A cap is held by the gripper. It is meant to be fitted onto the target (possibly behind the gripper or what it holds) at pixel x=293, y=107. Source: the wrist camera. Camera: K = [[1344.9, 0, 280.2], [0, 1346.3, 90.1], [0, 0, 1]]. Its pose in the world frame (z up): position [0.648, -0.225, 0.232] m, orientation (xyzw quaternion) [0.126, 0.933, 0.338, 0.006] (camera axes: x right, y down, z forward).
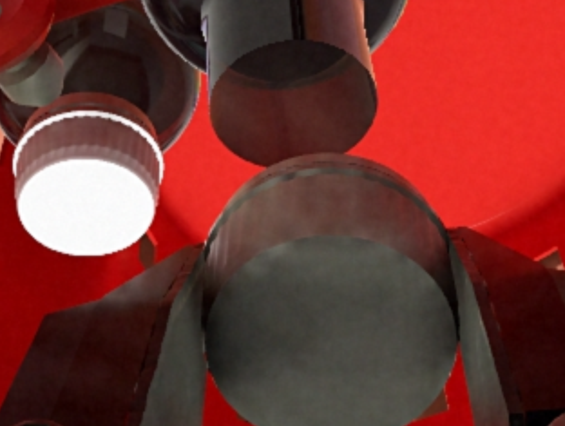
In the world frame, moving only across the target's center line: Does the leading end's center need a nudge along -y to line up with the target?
Yes
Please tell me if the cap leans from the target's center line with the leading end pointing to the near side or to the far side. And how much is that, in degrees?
Far side, 16 degrees
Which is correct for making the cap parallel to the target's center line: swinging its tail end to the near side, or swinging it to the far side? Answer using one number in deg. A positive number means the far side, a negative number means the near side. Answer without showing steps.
+16
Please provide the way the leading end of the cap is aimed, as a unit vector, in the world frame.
[-0.02, 0.28, -0.96]
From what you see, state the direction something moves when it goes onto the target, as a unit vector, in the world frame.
[0.00, 0.00, -1.00]
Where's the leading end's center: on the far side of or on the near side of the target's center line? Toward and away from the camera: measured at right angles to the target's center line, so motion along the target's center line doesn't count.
Far side
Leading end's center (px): (327, 256)
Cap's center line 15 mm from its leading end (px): (329, 325)
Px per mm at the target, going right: 7.8
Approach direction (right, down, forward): [-0.07, -0.63, 0.77]
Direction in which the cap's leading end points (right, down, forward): [0.01, -0.40, 0.92]
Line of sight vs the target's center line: 40 degrees
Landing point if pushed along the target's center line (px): (313, 153)
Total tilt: 16 degrees
